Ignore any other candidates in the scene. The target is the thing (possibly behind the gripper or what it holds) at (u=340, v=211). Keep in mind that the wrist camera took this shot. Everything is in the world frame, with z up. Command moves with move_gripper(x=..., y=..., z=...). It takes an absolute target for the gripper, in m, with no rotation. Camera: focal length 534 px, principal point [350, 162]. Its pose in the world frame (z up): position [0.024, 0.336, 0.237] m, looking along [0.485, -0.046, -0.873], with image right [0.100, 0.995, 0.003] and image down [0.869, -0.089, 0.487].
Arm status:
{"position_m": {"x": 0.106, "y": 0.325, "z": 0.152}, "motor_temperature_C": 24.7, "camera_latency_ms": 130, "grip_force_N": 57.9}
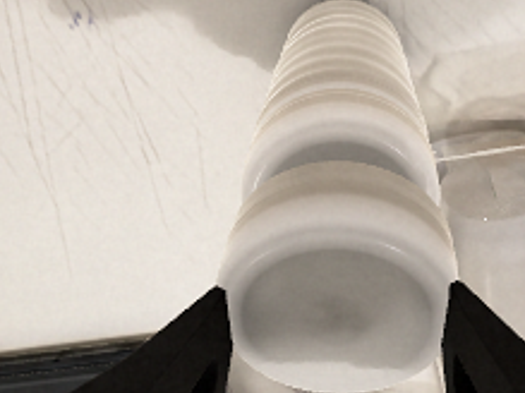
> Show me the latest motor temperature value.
24.7 C

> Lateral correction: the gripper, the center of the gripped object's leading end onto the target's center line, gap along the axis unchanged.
move_gripper(x=0.101, y=0.325, z=0.152)

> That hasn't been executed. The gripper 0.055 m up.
move_gripper(x=0.106, y=0.325, z=0.207)
